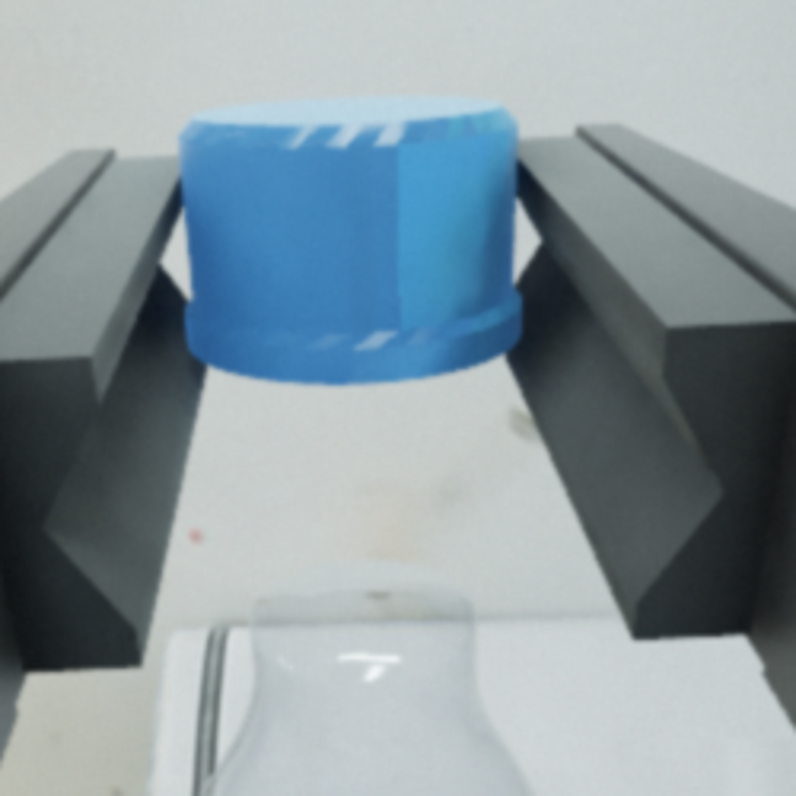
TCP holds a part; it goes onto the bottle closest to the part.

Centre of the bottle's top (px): (362, 612)
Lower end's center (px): (353, 331)
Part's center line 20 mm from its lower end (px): (346, 118)
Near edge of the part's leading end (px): (355, 386)
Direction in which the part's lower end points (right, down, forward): [0.04, 0.91, 0.41]
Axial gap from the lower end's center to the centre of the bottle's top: 34 mm
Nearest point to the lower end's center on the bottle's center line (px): (353, 325)
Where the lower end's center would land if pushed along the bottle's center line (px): (362, 624)
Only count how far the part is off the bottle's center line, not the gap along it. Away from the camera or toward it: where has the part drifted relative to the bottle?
Toward it
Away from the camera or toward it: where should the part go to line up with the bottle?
Away from it
